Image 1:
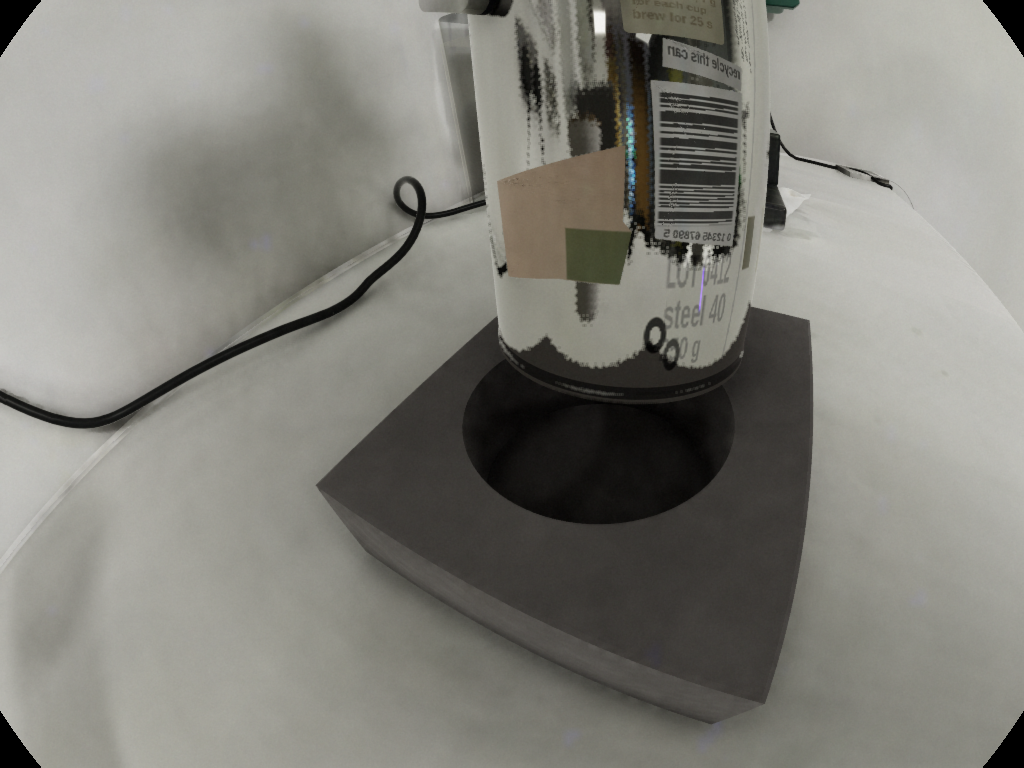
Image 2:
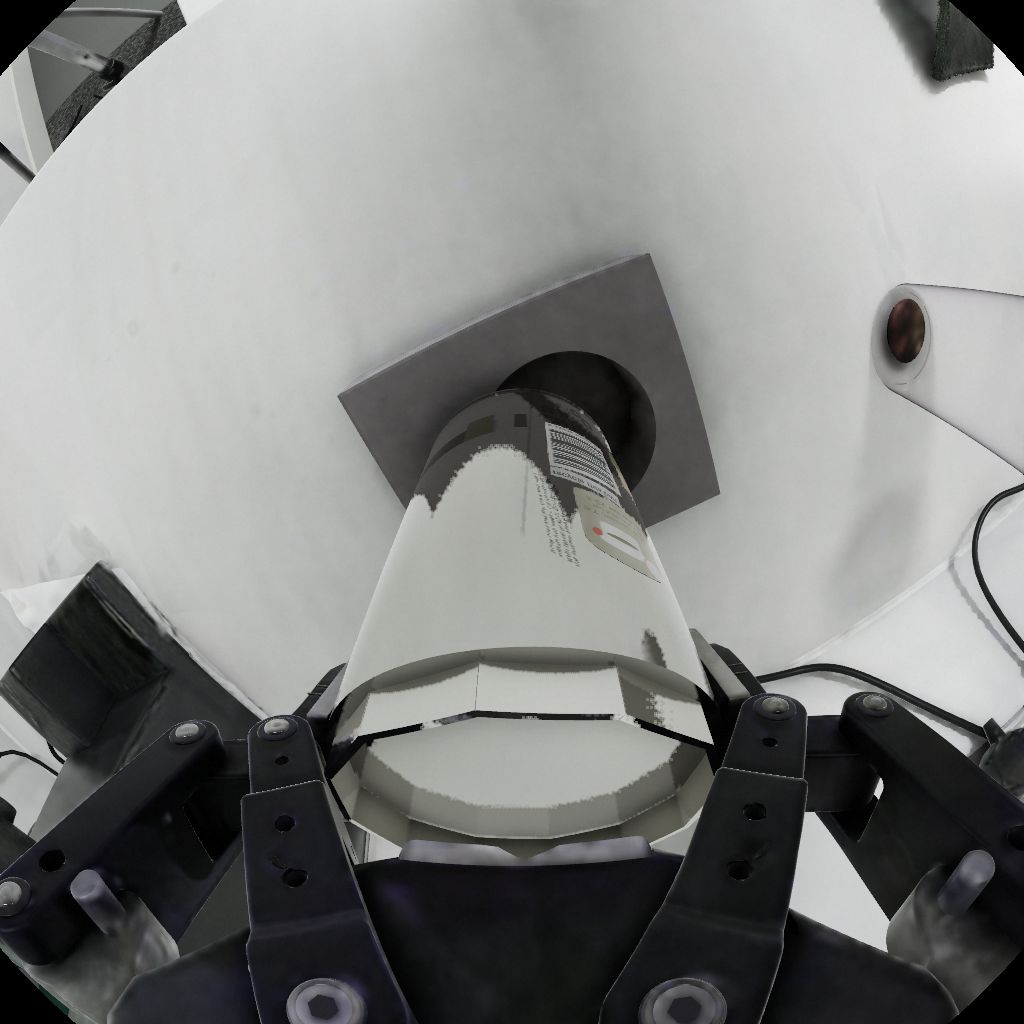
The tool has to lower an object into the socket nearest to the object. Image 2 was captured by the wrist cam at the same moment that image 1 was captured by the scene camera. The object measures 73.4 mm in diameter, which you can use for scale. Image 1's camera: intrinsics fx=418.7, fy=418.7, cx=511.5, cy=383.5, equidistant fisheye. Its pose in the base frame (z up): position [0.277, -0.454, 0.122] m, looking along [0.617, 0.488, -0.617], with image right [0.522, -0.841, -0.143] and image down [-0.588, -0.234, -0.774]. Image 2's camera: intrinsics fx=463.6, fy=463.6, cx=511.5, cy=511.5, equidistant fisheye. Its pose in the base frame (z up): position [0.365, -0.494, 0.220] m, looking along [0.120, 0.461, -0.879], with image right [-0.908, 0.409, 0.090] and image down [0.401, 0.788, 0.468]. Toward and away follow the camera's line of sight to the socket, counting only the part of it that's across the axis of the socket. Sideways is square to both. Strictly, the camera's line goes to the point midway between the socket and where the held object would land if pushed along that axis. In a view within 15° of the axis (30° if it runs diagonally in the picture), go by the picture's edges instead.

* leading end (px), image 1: (621, 330)
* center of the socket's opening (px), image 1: (598, 405)
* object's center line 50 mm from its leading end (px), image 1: (624, 158)
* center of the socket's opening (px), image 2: (570, 441)
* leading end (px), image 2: (520, 479)
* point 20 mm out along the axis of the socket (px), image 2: (581, 459)
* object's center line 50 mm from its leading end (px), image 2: (522, 552)
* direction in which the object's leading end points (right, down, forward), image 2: [0.01, -0.50, 0.87]
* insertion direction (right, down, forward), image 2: [-0.09, -0.47, 0.88]
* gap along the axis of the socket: 9 mm
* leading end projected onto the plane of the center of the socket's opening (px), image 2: (518, 470)
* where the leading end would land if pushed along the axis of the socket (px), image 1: (621, 354)
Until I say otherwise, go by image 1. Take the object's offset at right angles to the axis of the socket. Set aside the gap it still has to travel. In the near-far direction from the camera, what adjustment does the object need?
Move it nearer the camera.
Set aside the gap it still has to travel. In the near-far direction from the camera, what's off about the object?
It's too far from the camera.
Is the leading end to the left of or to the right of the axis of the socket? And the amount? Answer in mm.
right, 7 mm
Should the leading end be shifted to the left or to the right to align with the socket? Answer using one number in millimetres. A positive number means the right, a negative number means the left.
-7
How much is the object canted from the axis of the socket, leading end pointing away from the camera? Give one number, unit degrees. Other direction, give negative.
-5
